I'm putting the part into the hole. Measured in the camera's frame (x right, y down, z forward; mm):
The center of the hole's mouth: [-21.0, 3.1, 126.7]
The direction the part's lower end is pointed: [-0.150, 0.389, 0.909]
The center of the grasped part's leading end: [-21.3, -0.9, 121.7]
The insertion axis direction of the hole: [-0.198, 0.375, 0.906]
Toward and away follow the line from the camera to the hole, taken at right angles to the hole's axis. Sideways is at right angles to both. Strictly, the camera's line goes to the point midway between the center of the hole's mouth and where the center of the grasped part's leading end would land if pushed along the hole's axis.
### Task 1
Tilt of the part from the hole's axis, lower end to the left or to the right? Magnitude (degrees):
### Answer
3° right
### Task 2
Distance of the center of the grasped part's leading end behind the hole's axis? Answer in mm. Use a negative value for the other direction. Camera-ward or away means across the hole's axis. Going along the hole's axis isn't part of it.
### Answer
+1.7
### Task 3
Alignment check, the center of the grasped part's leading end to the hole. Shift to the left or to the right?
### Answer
right
